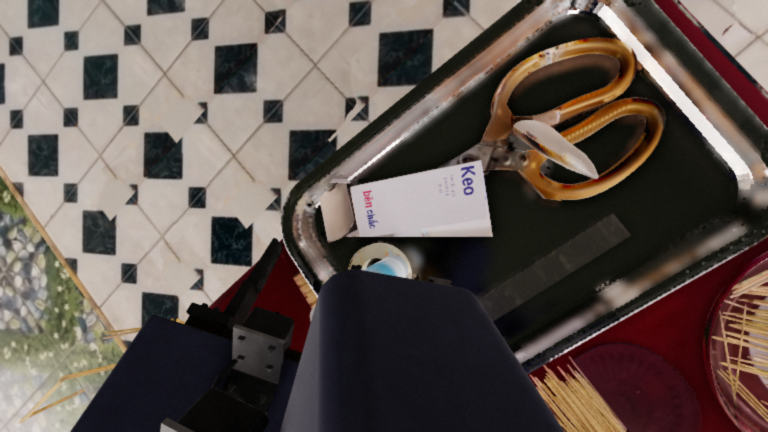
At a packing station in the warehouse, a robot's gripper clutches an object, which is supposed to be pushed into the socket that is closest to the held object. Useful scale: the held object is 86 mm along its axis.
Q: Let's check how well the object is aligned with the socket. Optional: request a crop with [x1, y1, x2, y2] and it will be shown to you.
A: [340, 190, 470, 320]
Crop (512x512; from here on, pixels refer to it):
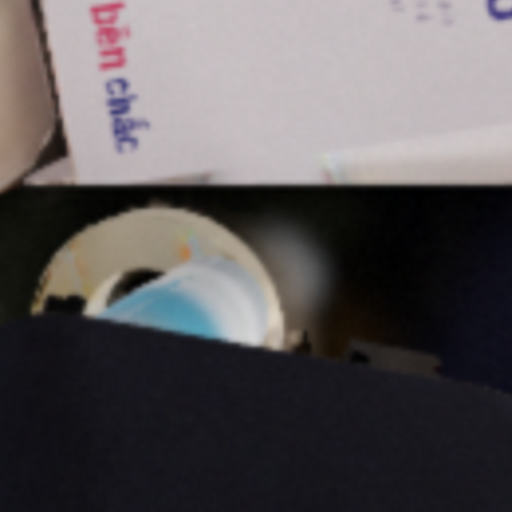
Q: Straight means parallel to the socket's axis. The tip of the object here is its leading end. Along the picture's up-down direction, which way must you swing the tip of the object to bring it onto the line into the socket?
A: Downward
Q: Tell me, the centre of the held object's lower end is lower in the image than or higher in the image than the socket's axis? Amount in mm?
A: Higher, 7.9 mm
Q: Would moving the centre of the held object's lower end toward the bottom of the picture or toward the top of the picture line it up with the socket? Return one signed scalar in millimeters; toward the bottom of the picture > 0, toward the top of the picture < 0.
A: 7.9
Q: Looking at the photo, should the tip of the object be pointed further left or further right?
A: It should be pointed further left.
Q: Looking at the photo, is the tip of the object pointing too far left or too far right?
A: It's pointing too far right.
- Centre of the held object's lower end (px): (216, 309)
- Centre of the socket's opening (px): (147, 338)
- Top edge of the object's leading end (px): (212, 253)
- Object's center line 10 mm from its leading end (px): (191, 327)
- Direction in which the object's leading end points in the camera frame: [0.46, -0.18, 0.87]
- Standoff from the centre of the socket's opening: 9.5 mm
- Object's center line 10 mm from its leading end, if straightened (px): (205, 318)
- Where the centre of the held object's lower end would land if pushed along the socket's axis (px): (226, 301)
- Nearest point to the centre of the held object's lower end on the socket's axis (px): (135, 347)
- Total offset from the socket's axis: 17.4 mm
